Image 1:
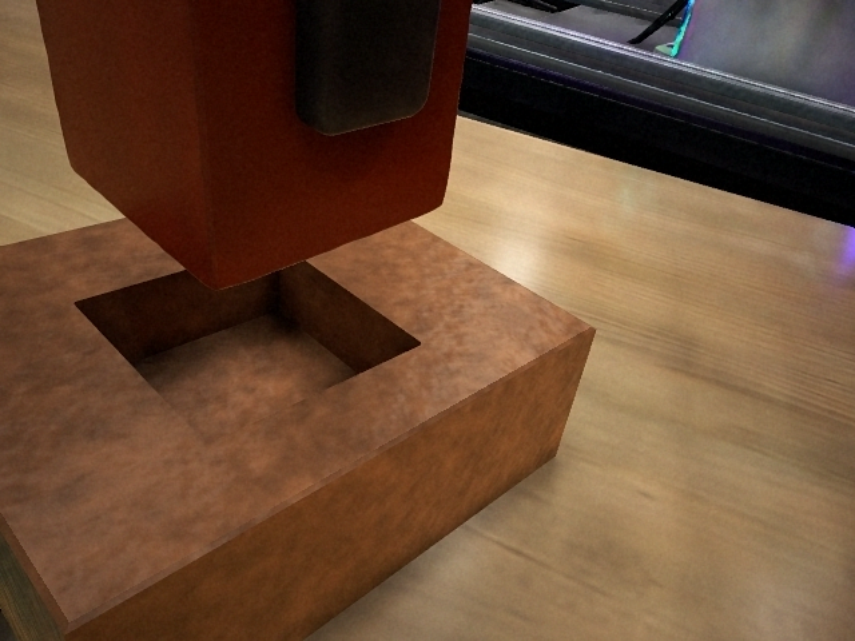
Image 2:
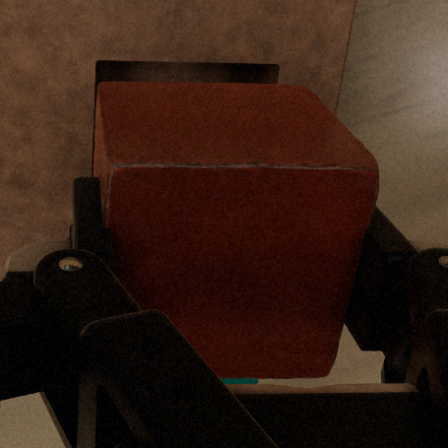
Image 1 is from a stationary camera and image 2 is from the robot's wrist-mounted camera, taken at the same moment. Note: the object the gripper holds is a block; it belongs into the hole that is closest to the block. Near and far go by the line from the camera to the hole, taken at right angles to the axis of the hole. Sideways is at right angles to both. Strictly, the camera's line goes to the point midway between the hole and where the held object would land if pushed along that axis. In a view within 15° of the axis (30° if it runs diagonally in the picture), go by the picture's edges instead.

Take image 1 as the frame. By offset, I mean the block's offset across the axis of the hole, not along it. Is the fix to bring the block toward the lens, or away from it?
Toward the lens, 2.2 mm.
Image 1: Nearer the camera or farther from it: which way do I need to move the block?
Nearer the camera.
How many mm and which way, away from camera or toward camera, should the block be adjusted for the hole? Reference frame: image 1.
2.2 mm toward the camera.
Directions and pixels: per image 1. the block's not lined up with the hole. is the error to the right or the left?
to the right
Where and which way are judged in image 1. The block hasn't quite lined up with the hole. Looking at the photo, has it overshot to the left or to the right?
It has overshot to the right.
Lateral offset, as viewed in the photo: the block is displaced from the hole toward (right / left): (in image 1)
Right
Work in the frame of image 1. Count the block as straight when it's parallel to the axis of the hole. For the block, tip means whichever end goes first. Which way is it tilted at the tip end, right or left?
right
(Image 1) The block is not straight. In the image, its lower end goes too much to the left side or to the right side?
right
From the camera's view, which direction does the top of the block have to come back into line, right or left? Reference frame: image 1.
Right
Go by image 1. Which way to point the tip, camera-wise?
Toward the camera.
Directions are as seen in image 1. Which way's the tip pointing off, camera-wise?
Away from the camera.
